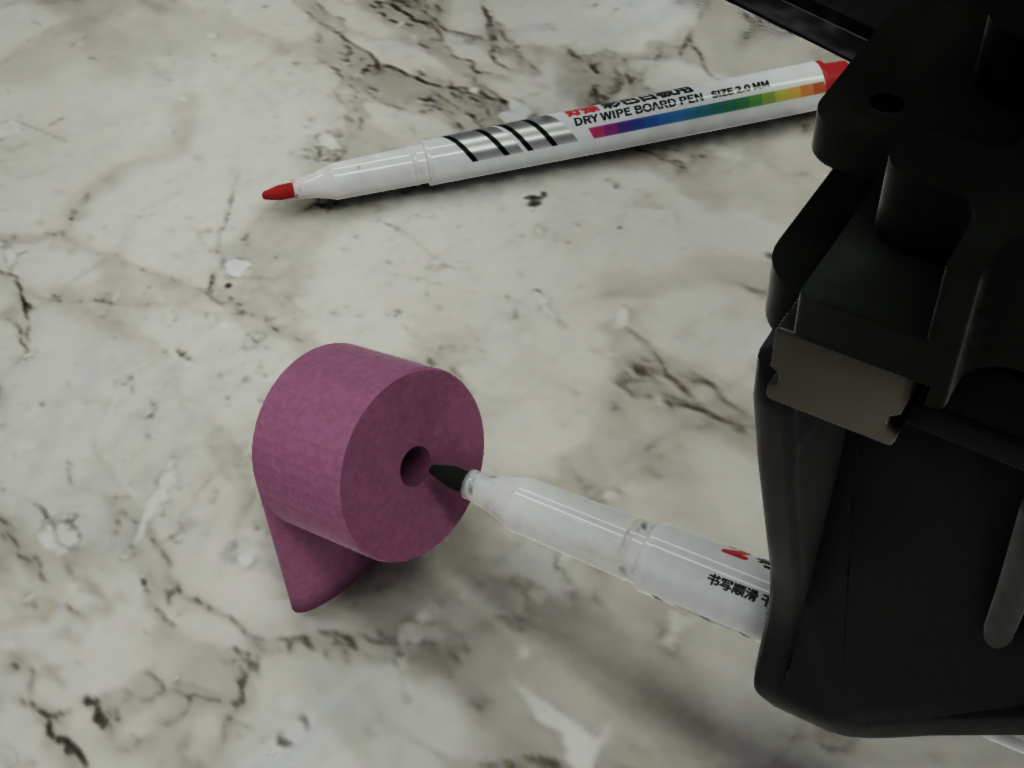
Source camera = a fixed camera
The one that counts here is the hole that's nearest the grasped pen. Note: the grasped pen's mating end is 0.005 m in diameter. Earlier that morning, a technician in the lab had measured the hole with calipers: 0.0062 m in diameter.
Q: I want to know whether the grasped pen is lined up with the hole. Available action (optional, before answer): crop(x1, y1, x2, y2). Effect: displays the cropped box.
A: crop(390, 370, 630, 610)
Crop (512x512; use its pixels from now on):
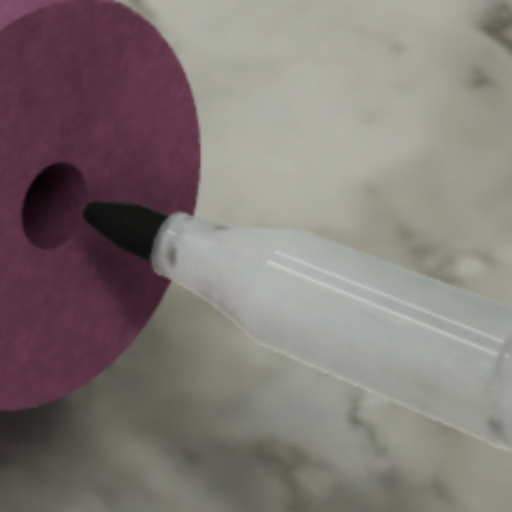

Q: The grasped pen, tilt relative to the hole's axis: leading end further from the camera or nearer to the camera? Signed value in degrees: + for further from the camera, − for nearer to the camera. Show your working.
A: Leading end at (85, 209)
20 mm back along its center line: (333, 307)
If it were straight, that would be at (300, 285)
The difference has a component of 46.3 px further from the camera
At about 9.41 px/mm, that's 46.3 / 9.41 = 4.9 mm
Its back end leans asin(4.9 / 20) = 14° that way, so its leading end points nearer to the camera
Answer: -14

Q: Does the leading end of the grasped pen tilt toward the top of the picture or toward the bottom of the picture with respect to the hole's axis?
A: Up

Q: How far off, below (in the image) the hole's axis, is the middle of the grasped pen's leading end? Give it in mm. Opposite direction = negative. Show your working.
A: Leading end at (85, 209), hole at (54, 205)
Gap along the axis ≈ 2.7 mm
Pushed straight in, it lands at (57, 199)
Its miss has a component of 7.1 px toward the top of the picture
Scale that way ≈ 14.42 px/mm
Offset = 7.1 / 14.42 = 0.5 mm
Answer: -0.5

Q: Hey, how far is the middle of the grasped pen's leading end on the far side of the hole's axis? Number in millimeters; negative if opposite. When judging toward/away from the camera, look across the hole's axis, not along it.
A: 0.1
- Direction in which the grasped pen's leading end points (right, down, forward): [-0.84, -0.30, 0.45]
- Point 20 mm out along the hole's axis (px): (265, 280)
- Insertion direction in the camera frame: [-0.73, -0.21, 0.65]
